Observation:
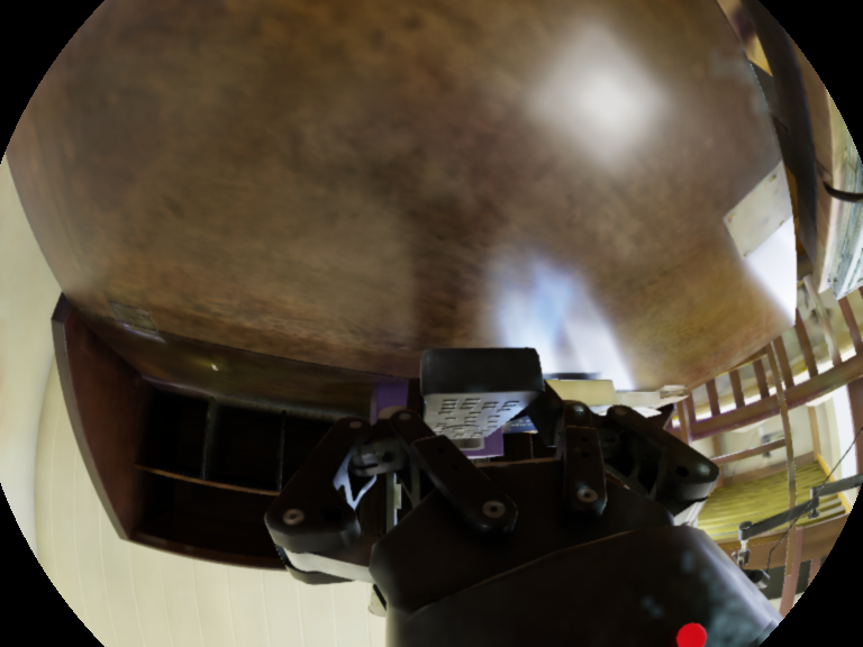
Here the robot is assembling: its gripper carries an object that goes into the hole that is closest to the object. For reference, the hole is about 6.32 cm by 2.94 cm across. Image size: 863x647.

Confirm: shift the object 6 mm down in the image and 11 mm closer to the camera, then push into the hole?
No. That move goes the wrong way. Tilt the object's back end 7° down in the image and 11° farther from the camera, pivoting on its leading end. Shift the object 6 mm down in the image and 11 mm farther from the camera. Then slide it straight in.
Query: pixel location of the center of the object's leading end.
[451, 426]
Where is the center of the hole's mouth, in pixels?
[450, 433]
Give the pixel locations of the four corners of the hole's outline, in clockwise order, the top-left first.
[418, 418], [479, 419], [480, 448], [418, 448]
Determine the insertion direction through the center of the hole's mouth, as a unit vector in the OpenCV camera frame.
[-0.28, 0.43, 0.86]
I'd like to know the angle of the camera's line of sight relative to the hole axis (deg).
21°
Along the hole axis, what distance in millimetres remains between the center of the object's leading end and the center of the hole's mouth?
Unclear from this far: probably 28 to 60 mm. A closer look would settle it.
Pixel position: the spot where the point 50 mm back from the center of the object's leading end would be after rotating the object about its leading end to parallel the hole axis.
[475, 416]
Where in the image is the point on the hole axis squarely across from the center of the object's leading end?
[465, 428]
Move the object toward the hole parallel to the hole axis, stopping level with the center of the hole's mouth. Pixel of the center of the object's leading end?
[437, 431]
